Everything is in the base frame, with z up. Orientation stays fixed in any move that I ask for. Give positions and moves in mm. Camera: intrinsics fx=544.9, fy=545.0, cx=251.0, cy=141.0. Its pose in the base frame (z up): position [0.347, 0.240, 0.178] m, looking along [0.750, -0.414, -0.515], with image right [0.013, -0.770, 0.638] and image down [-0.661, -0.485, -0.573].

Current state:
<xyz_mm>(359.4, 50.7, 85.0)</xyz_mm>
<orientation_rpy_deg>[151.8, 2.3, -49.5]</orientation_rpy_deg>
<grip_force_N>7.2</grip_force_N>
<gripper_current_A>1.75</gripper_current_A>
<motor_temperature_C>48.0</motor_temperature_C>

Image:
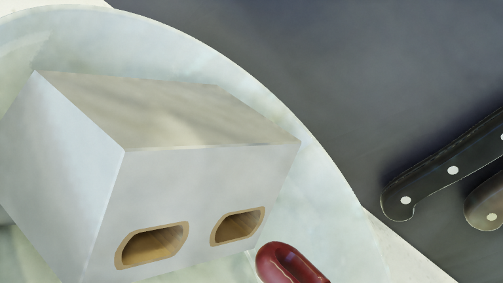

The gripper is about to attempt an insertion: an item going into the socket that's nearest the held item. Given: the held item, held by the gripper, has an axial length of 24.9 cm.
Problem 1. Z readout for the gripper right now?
85.0
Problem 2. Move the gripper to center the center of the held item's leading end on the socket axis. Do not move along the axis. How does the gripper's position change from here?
(0.3, -0.3, 0.1)
